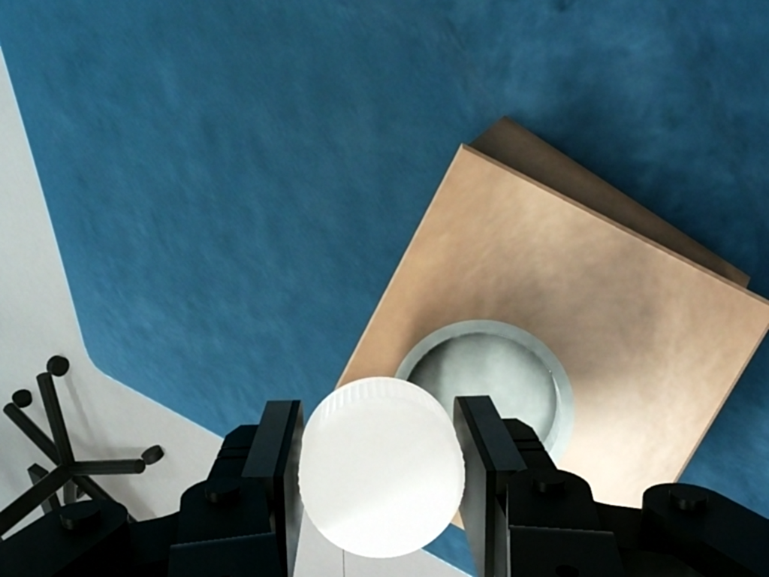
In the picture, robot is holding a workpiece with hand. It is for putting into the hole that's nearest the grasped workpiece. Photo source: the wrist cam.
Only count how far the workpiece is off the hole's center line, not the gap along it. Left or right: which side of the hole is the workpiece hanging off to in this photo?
left
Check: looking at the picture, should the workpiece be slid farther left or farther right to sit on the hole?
Farther right
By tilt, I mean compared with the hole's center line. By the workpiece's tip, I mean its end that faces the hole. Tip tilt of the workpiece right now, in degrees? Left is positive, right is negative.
+8°
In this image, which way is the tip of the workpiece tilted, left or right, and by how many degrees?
Left, 8 degrees
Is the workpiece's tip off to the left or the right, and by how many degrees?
The left, 8°
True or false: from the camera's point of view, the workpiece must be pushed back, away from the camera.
False
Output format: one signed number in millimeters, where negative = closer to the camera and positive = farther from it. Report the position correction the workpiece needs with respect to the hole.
-4.6
